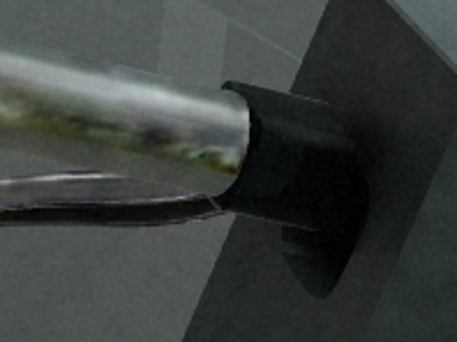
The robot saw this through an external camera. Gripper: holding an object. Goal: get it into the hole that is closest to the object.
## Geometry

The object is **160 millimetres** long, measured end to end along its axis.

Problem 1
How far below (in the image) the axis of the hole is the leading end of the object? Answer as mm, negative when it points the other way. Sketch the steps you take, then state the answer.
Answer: Leading end at x=327, y=167, hole at x=324, y=219
Gap along the axis ≈ 2.4 mm
Pushed straight in, it lands at x=343, y=171
Its miss has a component of 51.0 px toward the top of the picture
Scale that way ≈ 8.32 px/mm
Offset = 51.0 / 8.32 = 6.1 mm
Answer: -6.1
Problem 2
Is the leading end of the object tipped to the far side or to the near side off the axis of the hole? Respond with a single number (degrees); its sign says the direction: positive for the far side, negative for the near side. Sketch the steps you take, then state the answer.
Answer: Leading end at x=327, y=167
30 mm back along its center line: x=108, y=118
If it were straight, that would be at x=110, y=113
The difference has a component of 1.0 px to the far side
At about 3.88 px/mm, that's 1.0 / 3.88 = 0.3 mm
Its rear end leans asin(0.3 / 30) = 1° that way, so its leading end points to the near side
Answer: -1
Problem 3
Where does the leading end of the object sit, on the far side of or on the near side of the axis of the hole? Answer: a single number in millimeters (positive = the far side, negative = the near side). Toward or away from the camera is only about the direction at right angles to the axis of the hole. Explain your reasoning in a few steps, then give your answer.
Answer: Leading end at x=327, y=167, hole at x=324, y=219
Gap along the axis ≈ 2.4 mm
Pushed straight in, it lands at x=343, y=171
Its miss has a component of 7.0 px to the near side
Scale that way ≈ 4.13 px/mm
Offset = 7.0 / 4.13 = 1.7 mm
Answer: -1.7
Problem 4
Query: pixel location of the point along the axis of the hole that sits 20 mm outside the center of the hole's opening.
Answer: x=182, y=185
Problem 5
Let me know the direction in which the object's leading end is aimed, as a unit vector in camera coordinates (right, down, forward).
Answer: [0.87, 0.19, 0.46]
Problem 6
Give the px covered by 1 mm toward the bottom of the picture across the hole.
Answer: 8.3
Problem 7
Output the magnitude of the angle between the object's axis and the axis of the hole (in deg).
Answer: 1
